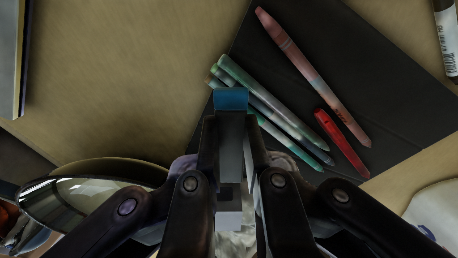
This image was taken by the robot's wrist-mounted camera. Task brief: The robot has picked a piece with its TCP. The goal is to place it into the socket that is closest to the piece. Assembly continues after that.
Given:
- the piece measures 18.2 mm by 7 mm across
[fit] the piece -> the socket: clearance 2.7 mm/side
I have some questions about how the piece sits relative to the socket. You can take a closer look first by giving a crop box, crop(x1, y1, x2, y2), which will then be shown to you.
crop(170, 110, 300, 240)
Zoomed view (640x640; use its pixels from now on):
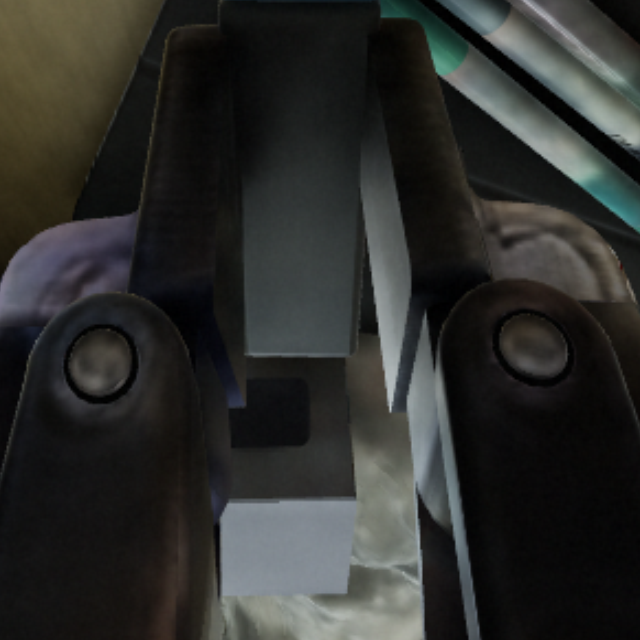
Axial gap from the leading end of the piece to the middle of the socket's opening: 1.84 cm

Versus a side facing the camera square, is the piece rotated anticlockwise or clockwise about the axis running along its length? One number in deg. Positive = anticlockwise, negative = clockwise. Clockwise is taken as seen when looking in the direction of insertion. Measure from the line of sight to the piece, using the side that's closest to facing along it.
0

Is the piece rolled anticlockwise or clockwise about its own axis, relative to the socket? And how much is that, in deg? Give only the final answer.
Clockwise, 2 degrees

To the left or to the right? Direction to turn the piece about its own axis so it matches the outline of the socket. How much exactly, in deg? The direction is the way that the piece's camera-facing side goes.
Right, 2 degrees

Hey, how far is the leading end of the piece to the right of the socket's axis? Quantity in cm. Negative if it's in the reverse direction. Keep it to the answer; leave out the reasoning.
0.98
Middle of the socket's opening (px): (241, 411)
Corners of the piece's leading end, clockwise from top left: (242, 323), (354, 324), (357, 361), (238, 360)
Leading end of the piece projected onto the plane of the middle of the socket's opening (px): (298, 403)

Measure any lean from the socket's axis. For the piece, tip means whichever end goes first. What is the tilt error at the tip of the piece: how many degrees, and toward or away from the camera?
4° toward the camera

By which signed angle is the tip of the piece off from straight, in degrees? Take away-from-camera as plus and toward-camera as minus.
-4°

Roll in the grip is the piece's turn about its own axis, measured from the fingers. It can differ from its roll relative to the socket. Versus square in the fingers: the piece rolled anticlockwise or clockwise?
Clockwise
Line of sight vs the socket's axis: 29 degrees
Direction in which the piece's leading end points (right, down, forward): [0.00, 0.83, 0.56]
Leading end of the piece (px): (298, 341)
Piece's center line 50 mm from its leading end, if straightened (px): (298, 90)

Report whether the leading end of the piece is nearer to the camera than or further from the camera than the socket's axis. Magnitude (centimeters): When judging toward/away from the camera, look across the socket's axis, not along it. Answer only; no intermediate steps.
Further, 0.08 cm

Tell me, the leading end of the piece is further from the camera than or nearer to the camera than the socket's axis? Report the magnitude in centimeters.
Further, 0.08 cm
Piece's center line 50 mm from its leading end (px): (299, 71)
